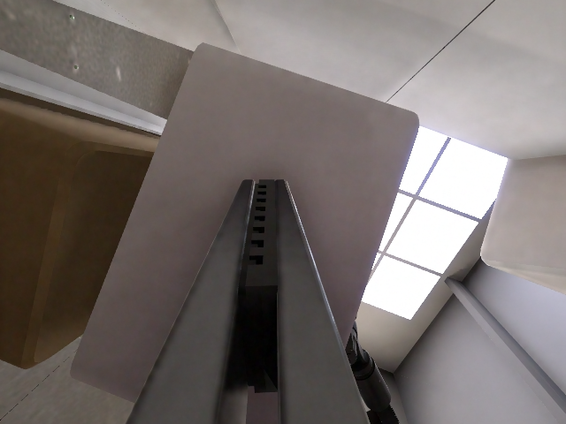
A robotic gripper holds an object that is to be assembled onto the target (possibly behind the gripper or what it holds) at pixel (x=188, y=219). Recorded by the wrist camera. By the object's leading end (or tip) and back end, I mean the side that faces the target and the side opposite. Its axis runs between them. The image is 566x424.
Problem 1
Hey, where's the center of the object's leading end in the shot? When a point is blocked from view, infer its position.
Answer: (226, 217)
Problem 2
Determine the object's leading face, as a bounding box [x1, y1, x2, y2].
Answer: [61, 29, 266, 391]
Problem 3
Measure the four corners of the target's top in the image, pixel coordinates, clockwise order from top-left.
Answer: (76, 142), (241, 167), (217, 239), (25, 377)
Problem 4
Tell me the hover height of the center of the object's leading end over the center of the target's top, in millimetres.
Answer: 19.5
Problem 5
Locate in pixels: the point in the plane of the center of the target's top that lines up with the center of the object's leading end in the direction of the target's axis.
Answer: (203, 208)
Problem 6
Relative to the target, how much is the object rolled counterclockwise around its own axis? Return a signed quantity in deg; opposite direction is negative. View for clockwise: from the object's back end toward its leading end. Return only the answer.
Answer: -11.9
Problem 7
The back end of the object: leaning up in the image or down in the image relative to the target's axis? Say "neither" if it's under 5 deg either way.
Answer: neither
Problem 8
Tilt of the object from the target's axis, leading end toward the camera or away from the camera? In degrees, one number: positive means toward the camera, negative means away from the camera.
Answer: -1.0
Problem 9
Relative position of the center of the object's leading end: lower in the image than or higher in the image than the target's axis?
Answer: Higher
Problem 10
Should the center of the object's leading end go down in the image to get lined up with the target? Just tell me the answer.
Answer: Yes
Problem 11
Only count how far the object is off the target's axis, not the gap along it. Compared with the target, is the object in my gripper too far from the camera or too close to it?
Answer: It's too far from the camera.
